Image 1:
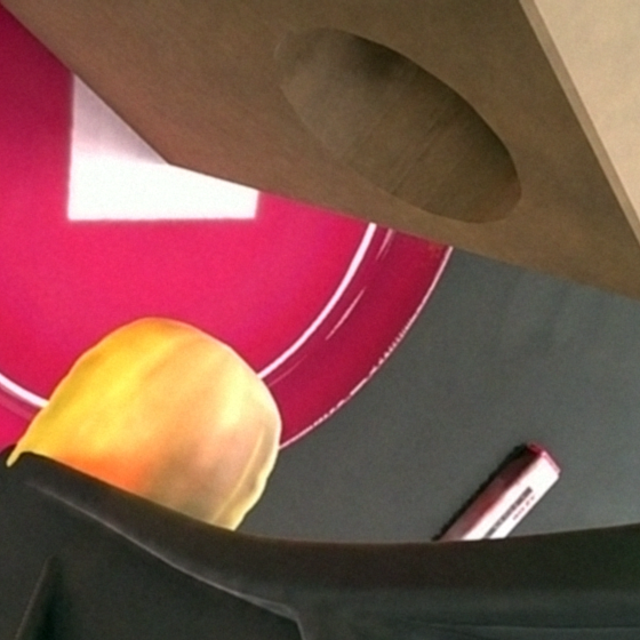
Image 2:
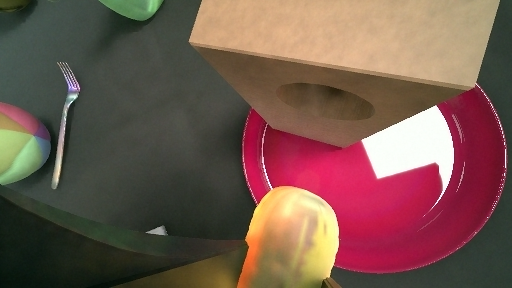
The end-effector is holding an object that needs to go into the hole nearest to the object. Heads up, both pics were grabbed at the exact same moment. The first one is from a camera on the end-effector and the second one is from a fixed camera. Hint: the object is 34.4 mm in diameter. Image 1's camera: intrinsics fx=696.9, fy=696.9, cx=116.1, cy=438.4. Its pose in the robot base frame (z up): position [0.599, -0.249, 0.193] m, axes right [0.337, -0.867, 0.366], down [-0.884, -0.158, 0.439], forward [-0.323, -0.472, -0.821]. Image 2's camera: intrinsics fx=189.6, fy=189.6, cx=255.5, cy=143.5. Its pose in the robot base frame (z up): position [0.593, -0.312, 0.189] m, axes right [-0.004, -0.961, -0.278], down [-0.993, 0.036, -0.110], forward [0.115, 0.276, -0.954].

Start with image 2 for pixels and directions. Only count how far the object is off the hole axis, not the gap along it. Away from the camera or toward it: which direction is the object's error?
Away from the camera.

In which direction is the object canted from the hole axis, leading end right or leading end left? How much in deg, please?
0 deg

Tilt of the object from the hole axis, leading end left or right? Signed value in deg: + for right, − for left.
0

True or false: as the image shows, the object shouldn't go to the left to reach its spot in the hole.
False

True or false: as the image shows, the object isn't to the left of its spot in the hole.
True
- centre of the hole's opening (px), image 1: (388, 134)
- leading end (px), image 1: (228, 346)
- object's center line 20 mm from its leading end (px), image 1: (146, 452)
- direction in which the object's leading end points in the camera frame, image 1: [0.60, -0.79, -0.16]
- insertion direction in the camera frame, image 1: [0.59, -0.79, -0.16]
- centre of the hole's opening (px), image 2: (321, 104)
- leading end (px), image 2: (304, 189)
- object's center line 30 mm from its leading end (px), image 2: (282, 261)
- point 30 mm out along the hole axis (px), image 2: (298, 177)
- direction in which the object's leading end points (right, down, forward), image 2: [0.30, -0.95, 0.02]
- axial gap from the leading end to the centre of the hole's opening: 34.1 mm
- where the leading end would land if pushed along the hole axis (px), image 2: (329, 109)
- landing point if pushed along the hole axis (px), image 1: (380, 148)
